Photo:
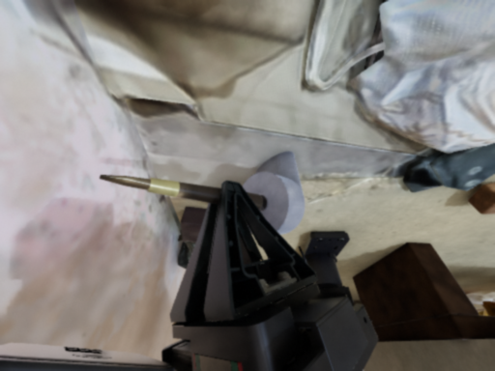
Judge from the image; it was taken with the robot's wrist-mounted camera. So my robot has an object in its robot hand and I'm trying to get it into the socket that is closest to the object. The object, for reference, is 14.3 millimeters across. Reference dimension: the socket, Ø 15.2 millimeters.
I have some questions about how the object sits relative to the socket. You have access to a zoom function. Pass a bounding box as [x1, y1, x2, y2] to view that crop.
[200, 150, 300, 250]
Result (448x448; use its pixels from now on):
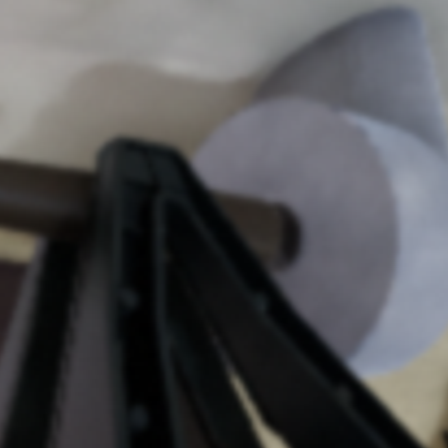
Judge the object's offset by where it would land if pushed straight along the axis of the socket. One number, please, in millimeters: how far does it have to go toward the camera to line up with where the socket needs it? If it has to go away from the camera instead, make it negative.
-5.4 mm
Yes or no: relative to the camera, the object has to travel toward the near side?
No
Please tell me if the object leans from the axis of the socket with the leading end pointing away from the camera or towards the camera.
towards
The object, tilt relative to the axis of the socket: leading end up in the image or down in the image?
down
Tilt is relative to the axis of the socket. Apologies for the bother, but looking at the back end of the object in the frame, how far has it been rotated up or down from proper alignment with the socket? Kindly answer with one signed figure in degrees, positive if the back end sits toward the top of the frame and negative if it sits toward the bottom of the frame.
+2°
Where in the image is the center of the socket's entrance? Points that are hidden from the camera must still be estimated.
(270, 237)
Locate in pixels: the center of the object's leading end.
(258, 234)
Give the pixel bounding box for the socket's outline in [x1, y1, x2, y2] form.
[242, 201, 300, 274]
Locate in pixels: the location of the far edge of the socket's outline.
(242, 234)
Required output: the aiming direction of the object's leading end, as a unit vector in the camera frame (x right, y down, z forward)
[0.74, 0.17, 0.65]
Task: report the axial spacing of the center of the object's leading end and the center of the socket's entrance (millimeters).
10.9
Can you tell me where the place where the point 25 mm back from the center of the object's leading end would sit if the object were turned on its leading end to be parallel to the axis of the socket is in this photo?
(167, 224)
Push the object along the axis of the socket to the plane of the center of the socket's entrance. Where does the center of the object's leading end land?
(291, 238)
